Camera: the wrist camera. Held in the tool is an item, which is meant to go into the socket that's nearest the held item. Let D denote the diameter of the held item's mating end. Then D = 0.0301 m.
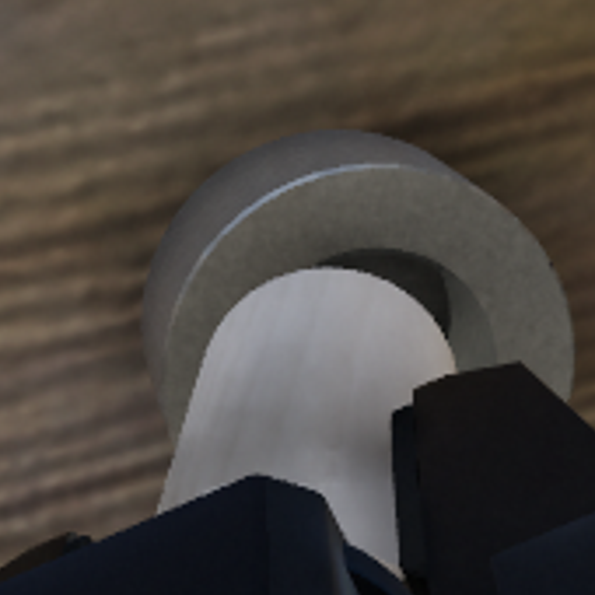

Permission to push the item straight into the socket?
Not yet. Swing the item's tail end 11° right, pivoting on its leading end. Move the item 9 mm right and 2 mm down in the image. Then guide it straight in.
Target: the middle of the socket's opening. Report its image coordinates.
[373, 373]
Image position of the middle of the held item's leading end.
[328, 394]
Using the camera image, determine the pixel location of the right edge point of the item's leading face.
[458, 395]
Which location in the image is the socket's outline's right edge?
[497, 367]
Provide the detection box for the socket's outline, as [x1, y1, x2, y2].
[246, 248, 497, 494]
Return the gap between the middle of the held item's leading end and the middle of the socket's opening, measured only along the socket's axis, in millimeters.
17
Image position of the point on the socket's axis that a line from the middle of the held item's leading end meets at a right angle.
[401, 411]
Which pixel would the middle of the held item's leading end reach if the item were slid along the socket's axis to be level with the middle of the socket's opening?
[304, 357]
